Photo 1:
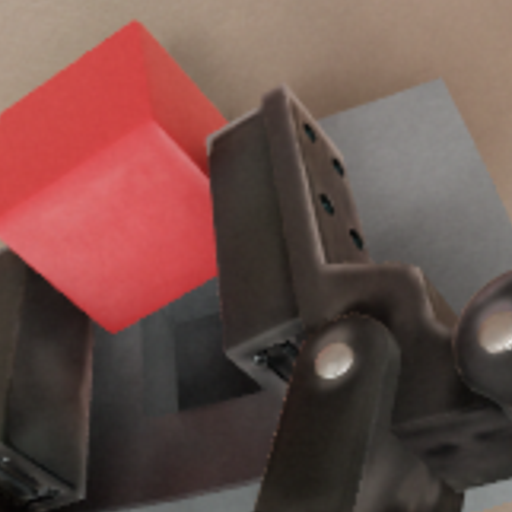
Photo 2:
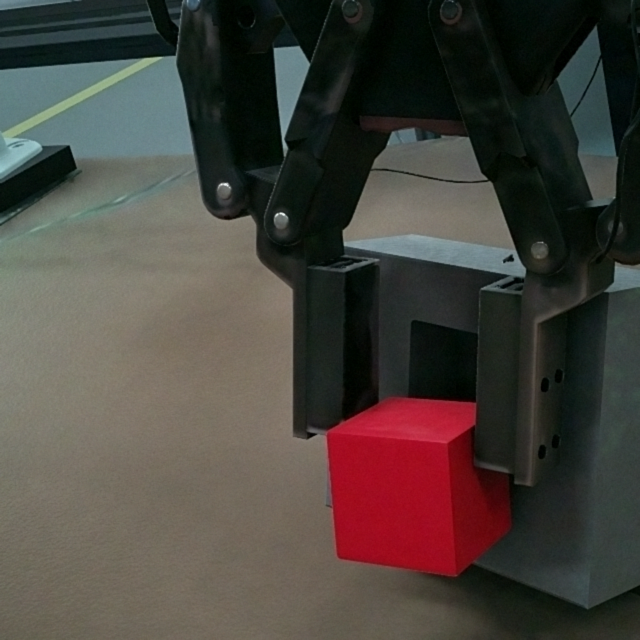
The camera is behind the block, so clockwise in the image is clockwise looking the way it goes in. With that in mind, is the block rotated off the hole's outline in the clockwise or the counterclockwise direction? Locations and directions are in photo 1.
It's rotated off in the counterclockwise direction.
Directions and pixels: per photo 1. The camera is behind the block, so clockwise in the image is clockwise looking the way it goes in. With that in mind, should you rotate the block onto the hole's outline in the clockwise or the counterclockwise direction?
Rotate it in the clockwise direction.
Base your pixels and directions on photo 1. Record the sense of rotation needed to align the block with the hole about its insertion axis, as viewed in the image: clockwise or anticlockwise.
clockwise
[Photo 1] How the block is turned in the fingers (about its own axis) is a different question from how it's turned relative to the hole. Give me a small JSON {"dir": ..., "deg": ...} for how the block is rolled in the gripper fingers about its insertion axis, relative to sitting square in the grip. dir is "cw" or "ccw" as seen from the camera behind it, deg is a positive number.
{"dir": "ccw", "deg": 6}
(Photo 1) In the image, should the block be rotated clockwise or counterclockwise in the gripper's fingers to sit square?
clockwise
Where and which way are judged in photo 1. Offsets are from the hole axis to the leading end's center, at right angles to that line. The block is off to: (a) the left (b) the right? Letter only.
a
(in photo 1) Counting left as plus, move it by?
-2.6 mm
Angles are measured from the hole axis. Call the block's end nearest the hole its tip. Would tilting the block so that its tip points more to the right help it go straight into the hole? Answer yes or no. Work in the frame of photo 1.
no
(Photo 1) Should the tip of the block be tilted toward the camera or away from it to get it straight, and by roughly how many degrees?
Away from the camera, 7°
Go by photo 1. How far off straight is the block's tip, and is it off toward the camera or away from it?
7°, toward the camera
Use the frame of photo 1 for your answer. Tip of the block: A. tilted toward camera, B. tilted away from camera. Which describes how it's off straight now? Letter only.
A
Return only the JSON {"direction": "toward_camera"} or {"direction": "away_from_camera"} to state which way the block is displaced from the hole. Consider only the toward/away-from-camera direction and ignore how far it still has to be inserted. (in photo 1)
{"direction": "away_from_camera"}
